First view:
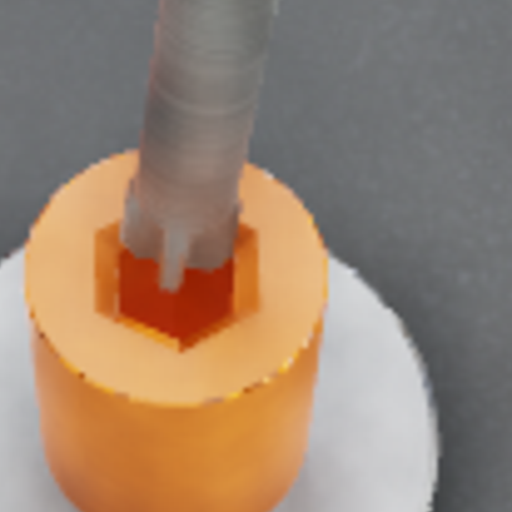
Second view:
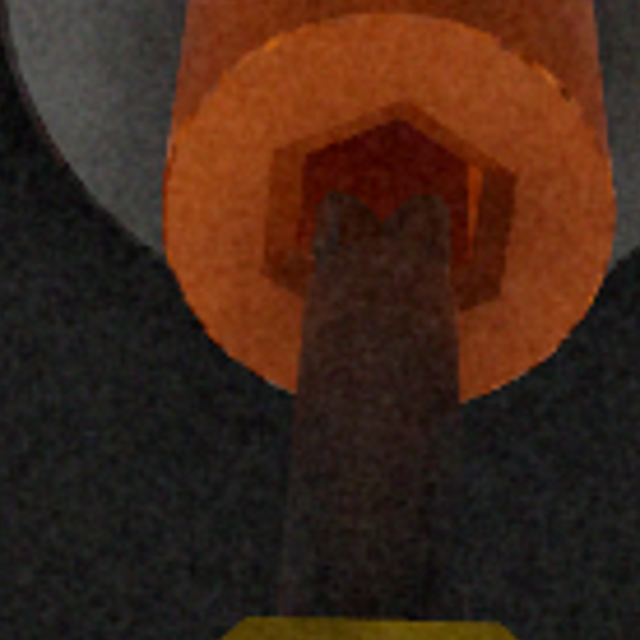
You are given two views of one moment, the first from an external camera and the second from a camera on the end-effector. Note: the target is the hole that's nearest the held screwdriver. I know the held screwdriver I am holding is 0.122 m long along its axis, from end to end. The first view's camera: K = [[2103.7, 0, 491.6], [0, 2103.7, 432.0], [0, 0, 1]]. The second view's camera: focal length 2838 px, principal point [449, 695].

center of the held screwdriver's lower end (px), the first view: [174, 258]
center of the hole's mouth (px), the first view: [177, 270]
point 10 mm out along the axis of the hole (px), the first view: [178, 212]
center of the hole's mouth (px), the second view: [388, 225]
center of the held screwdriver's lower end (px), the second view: [381, 242]
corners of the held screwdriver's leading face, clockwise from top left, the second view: [321, 181], [445, 186], [441, 300], [319, 296]
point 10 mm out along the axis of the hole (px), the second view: [387, 311]
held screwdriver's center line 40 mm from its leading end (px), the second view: [374, 565]
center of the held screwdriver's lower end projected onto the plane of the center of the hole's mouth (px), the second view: [382, 226]
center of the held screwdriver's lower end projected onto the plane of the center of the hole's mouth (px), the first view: [174, 268]
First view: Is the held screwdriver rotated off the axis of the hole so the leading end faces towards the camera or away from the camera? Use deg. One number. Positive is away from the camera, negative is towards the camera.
-4
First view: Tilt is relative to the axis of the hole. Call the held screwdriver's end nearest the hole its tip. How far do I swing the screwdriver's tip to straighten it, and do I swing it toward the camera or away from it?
4°, away from the camera
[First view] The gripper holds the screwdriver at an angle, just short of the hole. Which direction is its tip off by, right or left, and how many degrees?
Left, 6 degrees
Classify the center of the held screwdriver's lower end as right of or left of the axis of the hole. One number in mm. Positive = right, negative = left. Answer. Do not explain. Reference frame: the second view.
0
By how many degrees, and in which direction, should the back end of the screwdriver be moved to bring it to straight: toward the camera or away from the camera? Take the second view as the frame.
7°, away from the camera
